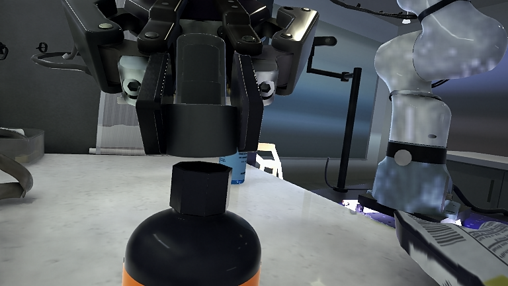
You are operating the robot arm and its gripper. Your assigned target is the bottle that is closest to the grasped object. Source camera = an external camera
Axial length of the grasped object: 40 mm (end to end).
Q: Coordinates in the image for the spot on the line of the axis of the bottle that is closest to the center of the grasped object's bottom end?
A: (204, 155)
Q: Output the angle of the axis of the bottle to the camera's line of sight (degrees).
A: 78.4 degrees
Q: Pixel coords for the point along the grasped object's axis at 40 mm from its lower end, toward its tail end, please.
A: (201, 39)
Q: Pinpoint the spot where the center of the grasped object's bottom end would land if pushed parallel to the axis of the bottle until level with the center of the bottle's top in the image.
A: (200, 163)
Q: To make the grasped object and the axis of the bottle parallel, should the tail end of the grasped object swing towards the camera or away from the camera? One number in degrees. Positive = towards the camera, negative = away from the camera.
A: 1.2
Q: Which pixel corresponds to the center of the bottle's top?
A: (203, 166)
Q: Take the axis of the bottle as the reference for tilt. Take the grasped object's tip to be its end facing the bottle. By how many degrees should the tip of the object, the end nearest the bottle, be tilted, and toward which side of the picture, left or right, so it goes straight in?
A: 5.0° to the left
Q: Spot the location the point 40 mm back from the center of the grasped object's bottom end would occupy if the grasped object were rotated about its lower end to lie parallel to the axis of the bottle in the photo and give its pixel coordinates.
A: (211, 40)
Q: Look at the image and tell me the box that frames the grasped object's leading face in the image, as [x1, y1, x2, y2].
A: [164, 148, 236, 158]
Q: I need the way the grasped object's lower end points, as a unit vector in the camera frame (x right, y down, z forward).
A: [-0.02, 1.00, 0.10]
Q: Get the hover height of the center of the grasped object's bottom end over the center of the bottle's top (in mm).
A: 4 mm
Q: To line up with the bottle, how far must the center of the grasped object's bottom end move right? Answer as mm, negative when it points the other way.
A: 1
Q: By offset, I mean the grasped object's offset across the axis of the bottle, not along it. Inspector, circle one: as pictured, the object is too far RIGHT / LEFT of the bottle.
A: Left
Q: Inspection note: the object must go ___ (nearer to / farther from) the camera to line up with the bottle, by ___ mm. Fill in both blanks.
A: Nearer to, 5 mm
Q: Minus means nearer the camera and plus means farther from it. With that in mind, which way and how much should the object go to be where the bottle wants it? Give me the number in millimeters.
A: -5 mm
